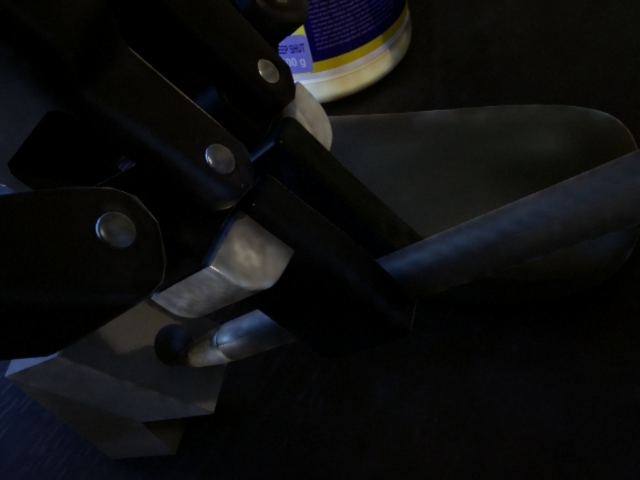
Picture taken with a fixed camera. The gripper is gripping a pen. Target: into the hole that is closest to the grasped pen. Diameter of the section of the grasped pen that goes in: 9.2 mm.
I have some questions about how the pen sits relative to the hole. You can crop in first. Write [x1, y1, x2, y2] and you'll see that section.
[110, 290, 240, 420]
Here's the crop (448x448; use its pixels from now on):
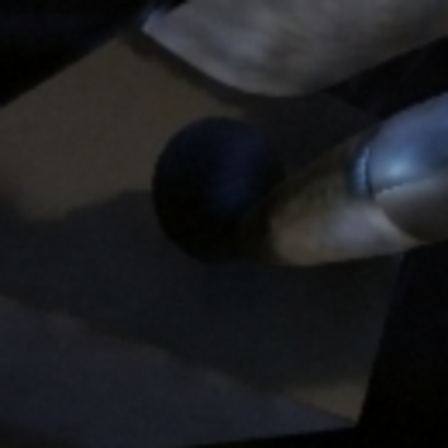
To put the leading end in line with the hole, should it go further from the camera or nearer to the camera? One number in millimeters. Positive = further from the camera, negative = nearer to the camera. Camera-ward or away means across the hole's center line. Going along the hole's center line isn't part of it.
-1.7
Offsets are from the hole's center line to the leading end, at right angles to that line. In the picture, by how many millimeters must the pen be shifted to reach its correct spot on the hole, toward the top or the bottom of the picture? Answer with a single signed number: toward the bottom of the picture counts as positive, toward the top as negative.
-4.2 mm
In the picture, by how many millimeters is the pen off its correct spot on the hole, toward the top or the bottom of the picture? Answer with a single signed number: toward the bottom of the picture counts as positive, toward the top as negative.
+4.2 mm
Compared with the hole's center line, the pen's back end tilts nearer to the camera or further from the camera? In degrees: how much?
further, 3°
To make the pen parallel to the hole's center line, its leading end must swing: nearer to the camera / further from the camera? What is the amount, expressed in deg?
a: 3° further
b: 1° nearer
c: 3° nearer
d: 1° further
a
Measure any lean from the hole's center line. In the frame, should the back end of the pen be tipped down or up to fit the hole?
down
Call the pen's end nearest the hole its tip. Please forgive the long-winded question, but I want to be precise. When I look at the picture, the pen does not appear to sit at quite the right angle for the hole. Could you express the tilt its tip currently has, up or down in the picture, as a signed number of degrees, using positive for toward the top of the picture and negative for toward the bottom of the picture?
-3°
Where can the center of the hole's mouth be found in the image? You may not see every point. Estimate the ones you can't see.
(221, 190)
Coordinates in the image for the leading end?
(257, 238)
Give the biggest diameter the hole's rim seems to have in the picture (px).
149 px
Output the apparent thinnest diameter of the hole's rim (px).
134 px
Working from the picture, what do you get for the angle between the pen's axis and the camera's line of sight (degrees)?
33°
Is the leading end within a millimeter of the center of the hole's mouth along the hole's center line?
yes
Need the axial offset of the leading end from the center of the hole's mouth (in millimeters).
0.5 mm
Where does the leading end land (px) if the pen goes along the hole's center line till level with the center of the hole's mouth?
(254, 239)
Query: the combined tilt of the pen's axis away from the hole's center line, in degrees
5°
